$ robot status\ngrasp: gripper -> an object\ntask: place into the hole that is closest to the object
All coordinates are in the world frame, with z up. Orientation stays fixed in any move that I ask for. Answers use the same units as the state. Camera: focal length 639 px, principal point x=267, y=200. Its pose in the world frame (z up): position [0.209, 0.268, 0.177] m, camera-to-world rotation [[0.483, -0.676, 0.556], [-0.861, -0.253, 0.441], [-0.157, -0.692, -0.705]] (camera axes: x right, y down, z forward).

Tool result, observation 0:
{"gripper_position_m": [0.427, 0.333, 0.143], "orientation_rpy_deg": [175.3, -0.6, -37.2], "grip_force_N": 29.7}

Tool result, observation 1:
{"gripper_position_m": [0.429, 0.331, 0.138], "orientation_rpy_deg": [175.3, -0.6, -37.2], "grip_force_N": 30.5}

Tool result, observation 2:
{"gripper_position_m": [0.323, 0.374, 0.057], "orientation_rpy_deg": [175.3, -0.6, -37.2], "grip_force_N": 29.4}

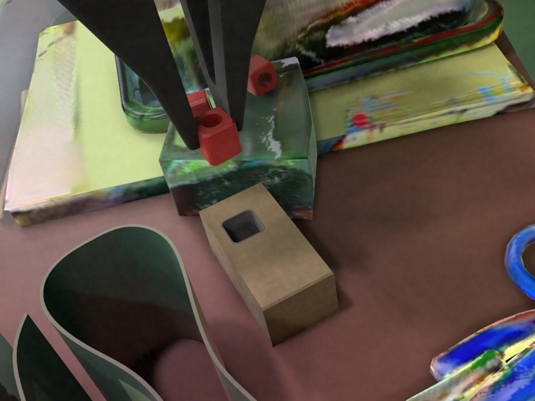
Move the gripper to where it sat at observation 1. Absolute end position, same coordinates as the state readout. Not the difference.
[0.429, 0.331, 0.138]
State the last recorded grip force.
29.4 N
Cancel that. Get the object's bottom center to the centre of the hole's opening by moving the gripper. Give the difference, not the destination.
[0.000, 0.000, -0.034]
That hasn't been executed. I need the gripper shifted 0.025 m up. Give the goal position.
[0.323, 0.374, 0.082]
